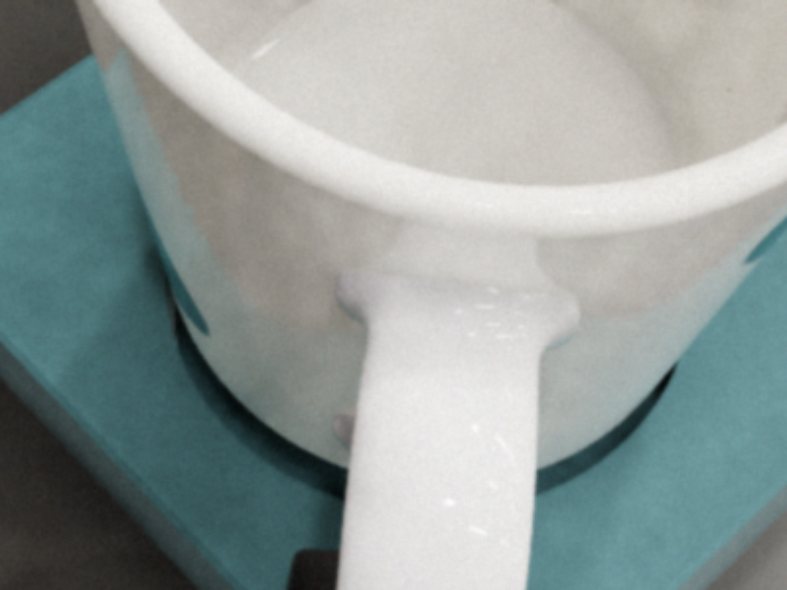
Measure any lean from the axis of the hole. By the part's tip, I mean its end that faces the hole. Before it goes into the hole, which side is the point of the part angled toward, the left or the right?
It's angled toward the left.
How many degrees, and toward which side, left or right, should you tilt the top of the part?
3.0 degrees, left
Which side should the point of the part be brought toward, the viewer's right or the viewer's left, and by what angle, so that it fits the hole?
The viewer's right, 3.0°
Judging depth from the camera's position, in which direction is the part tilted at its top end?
Toward the camera's position
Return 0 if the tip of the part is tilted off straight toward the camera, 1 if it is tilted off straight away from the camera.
1
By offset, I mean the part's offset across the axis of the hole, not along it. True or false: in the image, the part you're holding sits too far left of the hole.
False
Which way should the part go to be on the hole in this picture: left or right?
left
